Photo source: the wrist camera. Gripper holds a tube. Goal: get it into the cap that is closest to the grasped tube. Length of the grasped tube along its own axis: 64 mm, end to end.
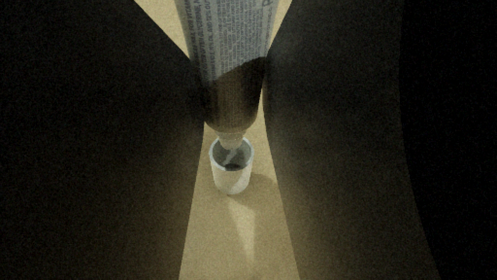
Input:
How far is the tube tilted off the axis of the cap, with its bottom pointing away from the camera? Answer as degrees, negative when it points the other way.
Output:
1
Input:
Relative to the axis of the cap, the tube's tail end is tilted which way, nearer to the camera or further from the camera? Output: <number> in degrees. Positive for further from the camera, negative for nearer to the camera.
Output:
-1
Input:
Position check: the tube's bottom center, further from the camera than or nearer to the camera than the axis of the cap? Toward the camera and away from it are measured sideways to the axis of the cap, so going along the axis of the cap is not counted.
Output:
further
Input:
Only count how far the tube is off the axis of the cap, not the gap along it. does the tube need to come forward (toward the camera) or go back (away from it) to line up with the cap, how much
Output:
forward, 1.8 mm
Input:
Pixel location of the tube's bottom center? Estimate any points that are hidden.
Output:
(231, 142)
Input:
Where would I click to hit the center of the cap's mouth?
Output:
(231, 151)
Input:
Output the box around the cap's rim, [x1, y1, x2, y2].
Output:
[212, 136, 250, 168]
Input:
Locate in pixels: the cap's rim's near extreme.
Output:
(231, 168)
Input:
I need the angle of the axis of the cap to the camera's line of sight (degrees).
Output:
33°
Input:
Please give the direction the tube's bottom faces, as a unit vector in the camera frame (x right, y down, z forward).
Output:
[-0.04, 0.56, 0.83]
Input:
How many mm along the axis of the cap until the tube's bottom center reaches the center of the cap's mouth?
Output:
2.9 mm
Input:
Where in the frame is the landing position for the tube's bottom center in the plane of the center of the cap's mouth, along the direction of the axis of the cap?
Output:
(230, 147)
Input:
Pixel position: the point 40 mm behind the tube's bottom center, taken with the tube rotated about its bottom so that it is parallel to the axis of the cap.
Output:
(231, 36)
